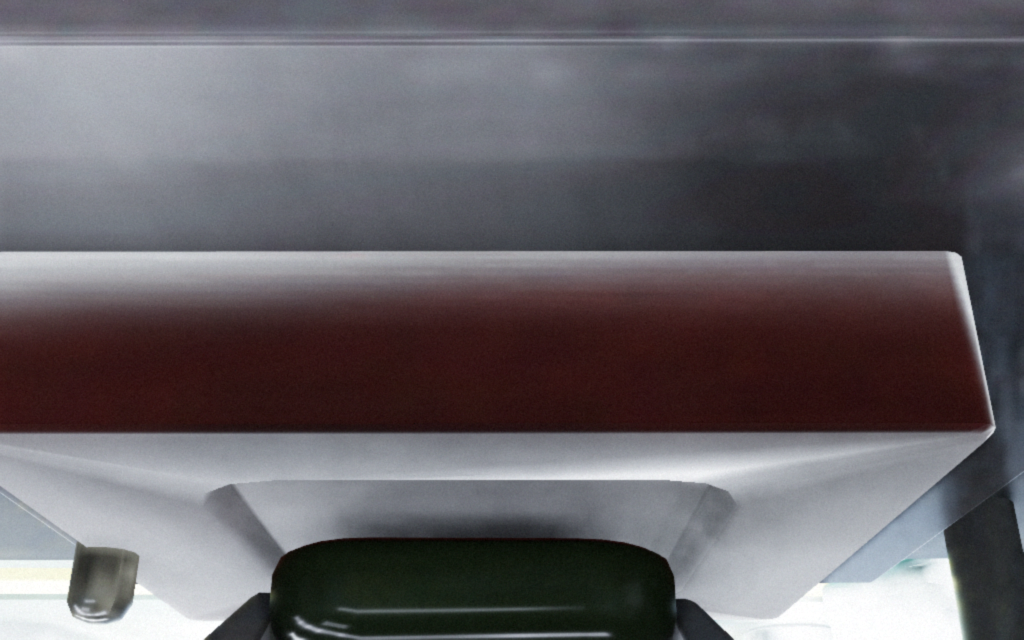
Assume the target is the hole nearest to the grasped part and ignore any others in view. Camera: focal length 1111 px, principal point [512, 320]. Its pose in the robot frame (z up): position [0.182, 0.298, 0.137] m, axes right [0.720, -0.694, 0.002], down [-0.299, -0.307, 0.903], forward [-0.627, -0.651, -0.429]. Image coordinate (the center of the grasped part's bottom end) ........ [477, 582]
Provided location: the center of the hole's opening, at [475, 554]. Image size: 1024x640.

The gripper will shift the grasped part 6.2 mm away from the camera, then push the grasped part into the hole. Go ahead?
No. That move goes the wrong way. Move the grasped part 6.2 mm towards the camera. Then push it straight in.

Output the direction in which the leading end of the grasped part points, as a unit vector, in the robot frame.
[0.01, 0.01, -1.00]

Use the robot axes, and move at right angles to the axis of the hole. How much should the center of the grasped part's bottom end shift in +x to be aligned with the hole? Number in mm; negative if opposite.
4.3

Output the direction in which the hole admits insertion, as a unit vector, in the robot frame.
[0.00, 0.00, -1.00]

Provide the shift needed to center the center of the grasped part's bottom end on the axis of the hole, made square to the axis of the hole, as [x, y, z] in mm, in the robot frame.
[4.3, 4.5, 0.0]

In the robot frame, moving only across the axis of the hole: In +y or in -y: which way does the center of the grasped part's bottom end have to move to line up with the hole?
+y

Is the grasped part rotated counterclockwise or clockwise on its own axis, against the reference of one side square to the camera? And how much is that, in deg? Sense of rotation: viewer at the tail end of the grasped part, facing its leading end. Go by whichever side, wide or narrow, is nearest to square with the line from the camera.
1.6 degrees counterclockwise
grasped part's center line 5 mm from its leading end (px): [477, 629]
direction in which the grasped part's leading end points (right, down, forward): [0.00, -0.91, 0.42]
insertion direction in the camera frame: [0.00, -0.90, 0.43]
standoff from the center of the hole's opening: 1.6 mm
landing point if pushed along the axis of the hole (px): [477, 567]
